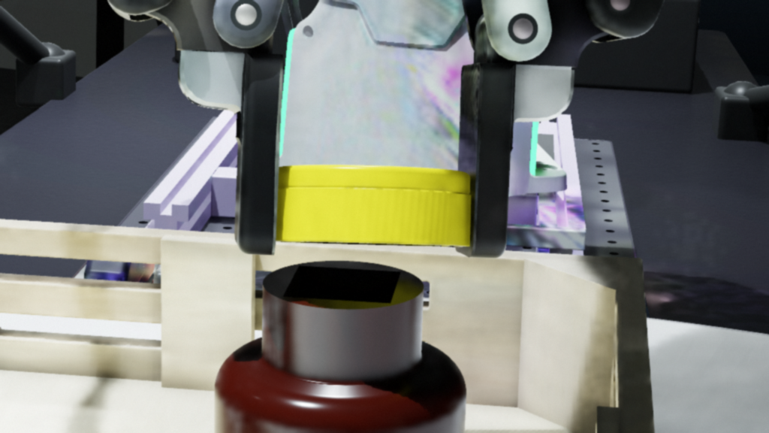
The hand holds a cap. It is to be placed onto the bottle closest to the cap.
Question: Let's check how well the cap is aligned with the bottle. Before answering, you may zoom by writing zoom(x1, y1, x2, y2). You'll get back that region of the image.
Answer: zoom(130, 13, 550, 433)
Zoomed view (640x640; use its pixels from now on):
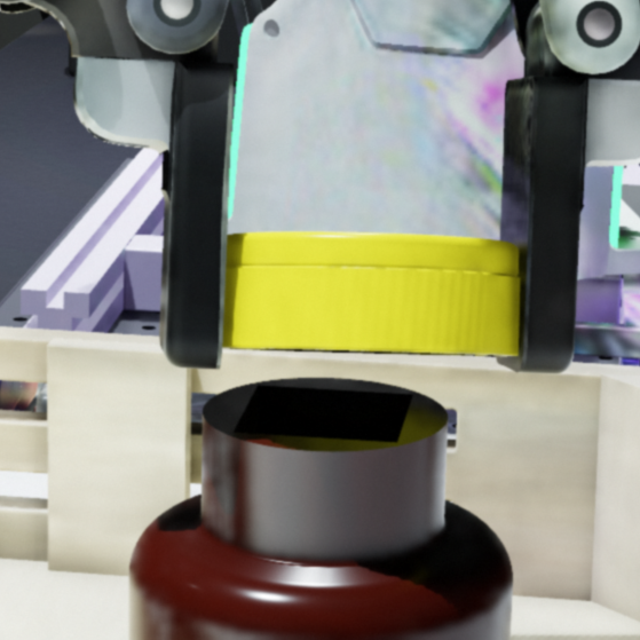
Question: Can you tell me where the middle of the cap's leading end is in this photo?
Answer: x=365, y=352
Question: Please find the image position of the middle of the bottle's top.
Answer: x=325, y=412
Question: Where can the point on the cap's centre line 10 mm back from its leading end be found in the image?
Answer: x=367, y=274
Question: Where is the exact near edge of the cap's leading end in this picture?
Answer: x=366, y=350
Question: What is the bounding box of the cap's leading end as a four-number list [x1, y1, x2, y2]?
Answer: [209, 347, 519, 356]
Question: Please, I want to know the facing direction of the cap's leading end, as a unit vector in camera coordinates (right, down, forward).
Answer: [-0.03, 1.00, -0.02]
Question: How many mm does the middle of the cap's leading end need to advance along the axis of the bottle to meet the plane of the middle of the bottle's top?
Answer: 9 mm
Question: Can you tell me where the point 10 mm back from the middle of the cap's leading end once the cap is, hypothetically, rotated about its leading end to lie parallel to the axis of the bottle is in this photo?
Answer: x=367, y=277
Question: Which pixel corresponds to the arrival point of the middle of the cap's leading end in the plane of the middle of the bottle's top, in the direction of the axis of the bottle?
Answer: x=363, y=418
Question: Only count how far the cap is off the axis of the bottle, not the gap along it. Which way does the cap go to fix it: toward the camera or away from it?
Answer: Away from the camera, 2 mm.
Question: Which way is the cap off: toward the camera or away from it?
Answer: Toward the camera, 2 mm.
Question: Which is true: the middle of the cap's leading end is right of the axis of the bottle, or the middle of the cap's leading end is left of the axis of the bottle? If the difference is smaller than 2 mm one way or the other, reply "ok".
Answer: Right
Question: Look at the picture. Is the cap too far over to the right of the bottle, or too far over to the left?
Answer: right
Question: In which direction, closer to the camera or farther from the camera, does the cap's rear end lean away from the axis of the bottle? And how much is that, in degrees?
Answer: Farther, 17°
